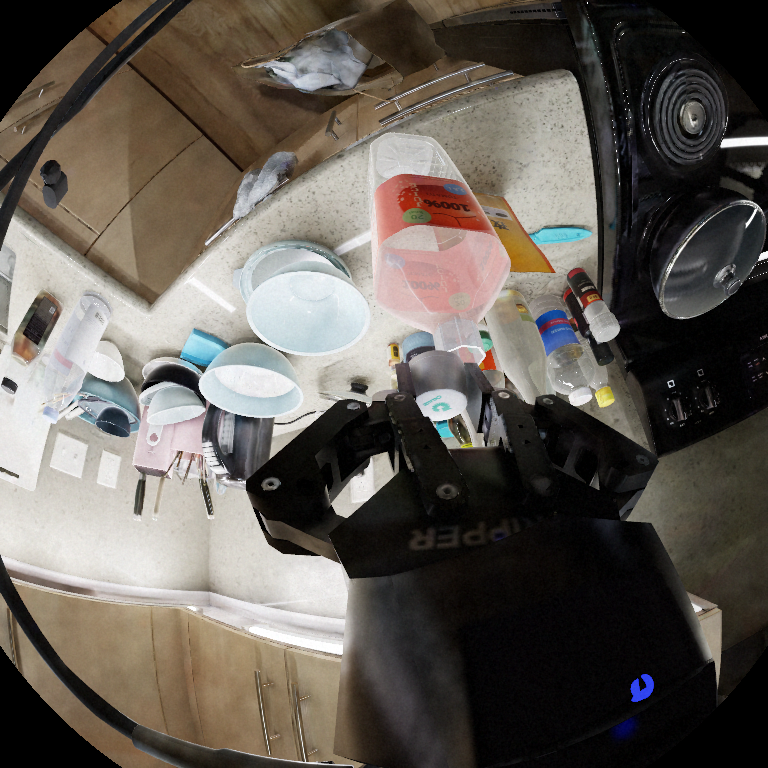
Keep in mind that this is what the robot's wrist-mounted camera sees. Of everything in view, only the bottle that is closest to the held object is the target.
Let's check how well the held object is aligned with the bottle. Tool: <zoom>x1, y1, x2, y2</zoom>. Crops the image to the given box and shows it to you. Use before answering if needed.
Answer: <zoom>320, 260, 510, 450</zoom>
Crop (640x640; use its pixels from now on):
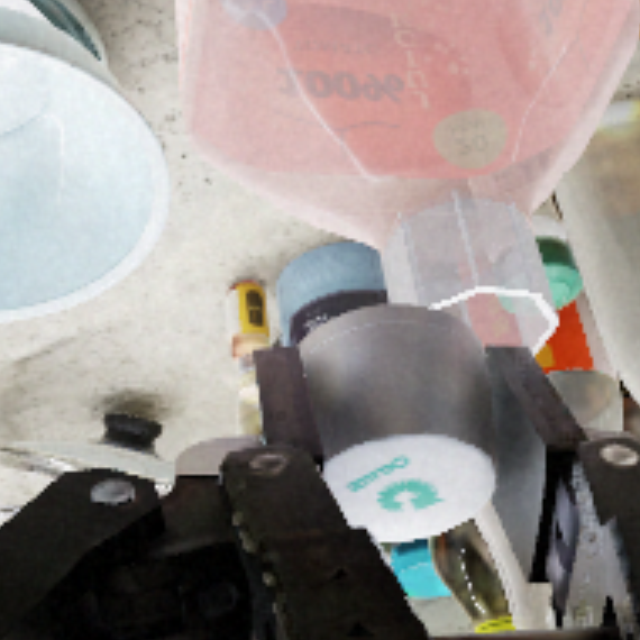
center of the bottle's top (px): (479, 335)
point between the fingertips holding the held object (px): (387, 397)
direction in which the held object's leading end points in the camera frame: [-0.01, -0.79, 0.61]
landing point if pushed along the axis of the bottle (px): (381, 345)
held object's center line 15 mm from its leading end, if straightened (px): (399, 454)

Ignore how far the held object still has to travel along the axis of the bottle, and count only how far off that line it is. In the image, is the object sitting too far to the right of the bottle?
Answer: No

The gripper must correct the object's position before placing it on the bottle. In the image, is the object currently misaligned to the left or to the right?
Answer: To the left

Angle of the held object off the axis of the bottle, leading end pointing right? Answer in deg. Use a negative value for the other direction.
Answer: 1

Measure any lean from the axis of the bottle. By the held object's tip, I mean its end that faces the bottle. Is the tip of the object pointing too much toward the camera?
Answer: No

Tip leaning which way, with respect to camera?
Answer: Away from the camera.
